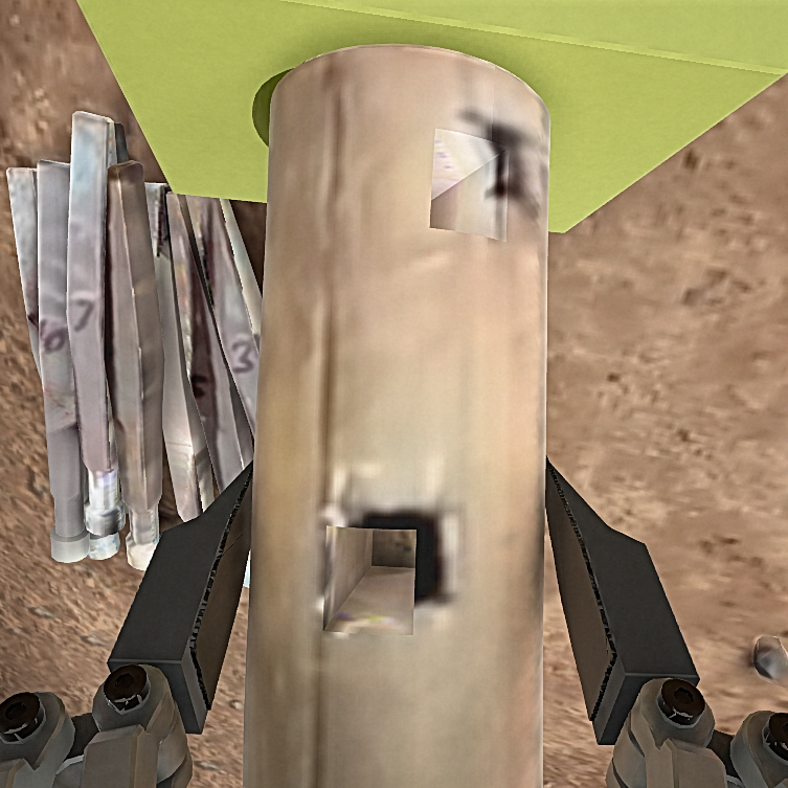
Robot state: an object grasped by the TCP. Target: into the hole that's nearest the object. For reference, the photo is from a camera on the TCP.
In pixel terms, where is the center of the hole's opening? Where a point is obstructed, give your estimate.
[376, 137]
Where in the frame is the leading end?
[405, 121]
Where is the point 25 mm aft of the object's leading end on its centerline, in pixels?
[401, 228]
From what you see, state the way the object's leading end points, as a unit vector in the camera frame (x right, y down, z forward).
[0.03, -1.00, 0.05]
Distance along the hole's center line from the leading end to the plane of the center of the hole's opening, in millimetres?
3 mm
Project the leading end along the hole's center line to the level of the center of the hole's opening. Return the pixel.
[405, 110]
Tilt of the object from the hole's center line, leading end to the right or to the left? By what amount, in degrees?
1° left
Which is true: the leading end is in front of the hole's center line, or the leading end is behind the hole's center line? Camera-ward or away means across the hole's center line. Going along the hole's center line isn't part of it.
in front
